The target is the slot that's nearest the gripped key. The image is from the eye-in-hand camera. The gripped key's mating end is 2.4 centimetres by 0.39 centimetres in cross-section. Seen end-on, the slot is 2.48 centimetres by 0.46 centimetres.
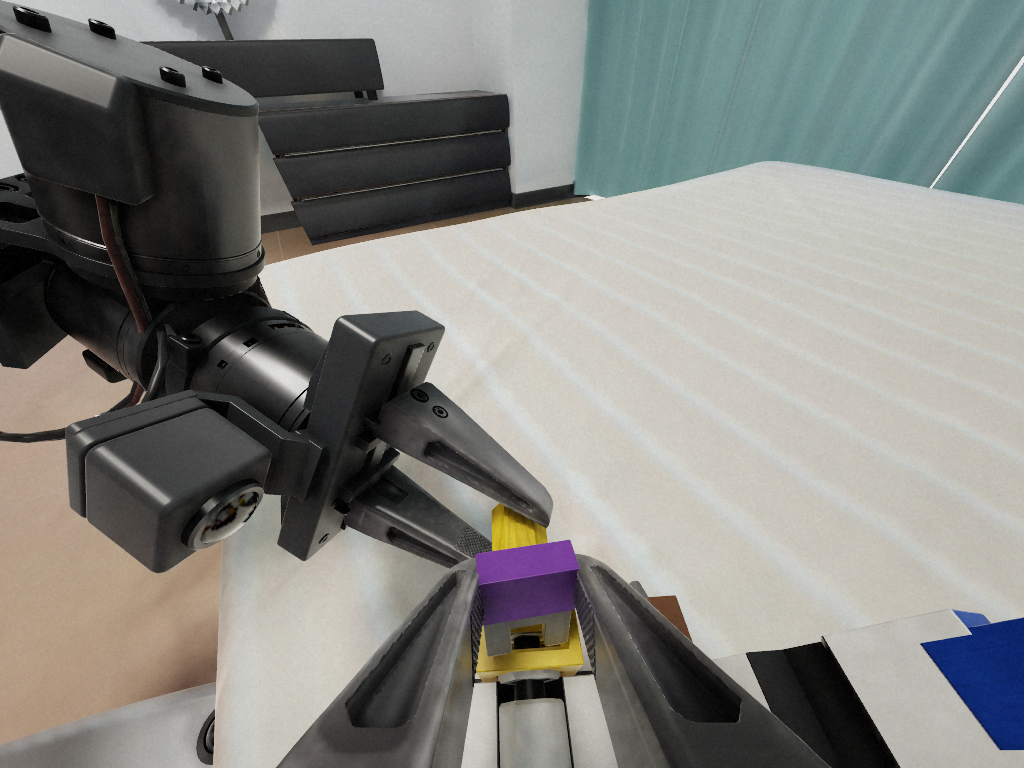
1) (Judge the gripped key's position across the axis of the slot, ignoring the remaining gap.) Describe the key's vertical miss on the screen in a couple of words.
Too far down
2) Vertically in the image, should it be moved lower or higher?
Higher
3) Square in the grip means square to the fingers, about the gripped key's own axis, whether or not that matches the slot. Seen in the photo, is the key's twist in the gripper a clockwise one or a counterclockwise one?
It's a counterclockwise twist.
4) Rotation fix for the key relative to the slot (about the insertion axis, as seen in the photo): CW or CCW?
CW
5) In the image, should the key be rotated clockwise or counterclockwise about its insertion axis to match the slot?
clockwise
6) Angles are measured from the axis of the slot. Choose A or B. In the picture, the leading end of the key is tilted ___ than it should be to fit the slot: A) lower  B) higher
A
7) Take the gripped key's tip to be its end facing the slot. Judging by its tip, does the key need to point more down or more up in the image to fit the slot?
up
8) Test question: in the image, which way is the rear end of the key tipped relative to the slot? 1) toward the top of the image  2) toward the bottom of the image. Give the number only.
1
